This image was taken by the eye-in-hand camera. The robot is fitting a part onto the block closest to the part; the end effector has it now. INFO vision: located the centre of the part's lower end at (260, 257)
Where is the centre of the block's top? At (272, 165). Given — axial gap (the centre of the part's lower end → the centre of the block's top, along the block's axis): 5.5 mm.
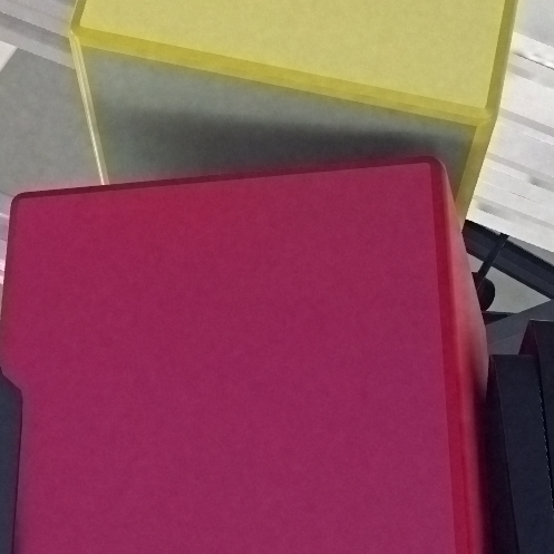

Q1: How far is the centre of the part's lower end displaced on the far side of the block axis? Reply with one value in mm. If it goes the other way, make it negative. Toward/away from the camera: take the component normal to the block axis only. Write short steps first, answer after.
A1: Leading end at (260, 257), block at (272, 165)
Gap along the axis ≈ 5.5 mm
Pushed straight on, it lands at (275, 191)
Its miss has a component of 24.2 px further from the camera
Scale that way ≈ 4.97 px/mm
Offset = 24.2 / 4.97 = 4.9 mm
So: 4.9

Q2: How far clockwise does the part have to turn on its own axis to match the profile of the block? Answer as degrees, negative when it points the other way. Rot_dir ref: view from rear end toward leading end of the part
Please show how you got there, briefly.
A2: Across its leading end, its midline runs from (67, 272) to (466, 242)
Matched to the block, that would run from (58, 253) to (466, 261)
So it's rolled about 13° anticlockwise
So: 13

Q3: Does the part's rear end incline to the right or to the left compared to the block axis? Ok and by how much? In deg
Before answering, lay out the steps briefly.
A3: Leading end at (260, 257)
20 mm back along its center line: (260, 524)
If it were straight, that would be at (197, 522)
The difference has a component of 60.8 px to the right
At about 14.61 px/mm, that's 60.8 / 14.61 = 4.2 mm
Its rear end leans asin(4.2 / 20) = 12° that way, so its leading end points to the left
So: right, 12°

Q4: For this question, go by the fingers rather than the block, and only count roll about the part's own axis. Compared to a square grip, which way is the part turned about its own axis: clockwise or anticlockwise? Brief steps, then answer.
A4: Across its leading end, its midline runs from (67, 272) to (466, 242)
Square in the fingers, that would run from (58, 254) to (466, 260)
So it's rolled about 12° anticlockwise
So: anticlockwise

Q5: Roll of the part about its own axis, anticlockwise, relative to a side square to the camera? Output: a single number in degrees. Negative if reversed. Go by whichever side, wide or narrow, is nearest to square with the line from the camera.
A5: 12

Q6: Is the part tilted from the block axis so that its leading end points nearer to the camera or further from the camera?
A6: further

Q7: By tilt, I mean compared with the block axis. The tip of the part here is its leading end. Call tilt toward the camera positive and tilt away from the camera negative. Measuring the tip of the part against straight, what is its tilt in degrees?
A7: -7°

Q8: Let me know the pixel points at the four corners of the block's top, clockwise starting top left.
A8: (60, 34), (499, 123), (451, 276), (98, 198)

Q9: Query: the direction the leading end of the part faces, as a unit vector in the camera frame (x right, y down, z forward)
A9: [0.06, -0.83, 0.55]
